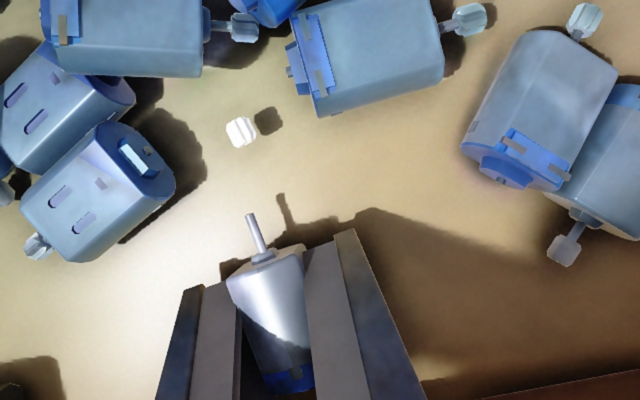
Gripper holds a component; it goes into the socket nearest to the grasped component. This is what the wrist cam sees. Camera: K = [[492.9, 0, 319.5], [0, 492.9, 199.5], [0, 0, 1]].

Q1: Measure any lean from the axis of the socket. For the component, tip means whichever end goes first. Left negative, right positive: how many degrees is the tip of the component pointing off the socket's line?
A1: 6°
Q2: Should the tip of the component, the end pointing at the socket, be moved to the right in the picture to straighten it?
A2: No
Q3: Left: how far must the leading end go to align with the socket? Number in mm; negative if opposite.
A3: -6.2
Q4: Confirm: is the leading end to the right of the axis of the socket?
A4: No
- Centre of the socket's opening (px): x=247, y=143
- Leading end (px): x=248, y=213
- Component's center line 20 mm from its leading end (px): x=284, y=306
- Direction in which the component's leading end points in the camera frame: [-0.36, -0.93, -0.03]
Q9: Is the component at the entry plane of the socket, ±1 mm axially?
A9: No
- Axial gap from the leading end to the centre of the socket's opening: 12.6 mm
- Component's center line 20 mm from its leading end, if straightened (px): x=294, y=302
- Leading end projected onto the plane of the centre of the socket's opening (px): x=219, y=156
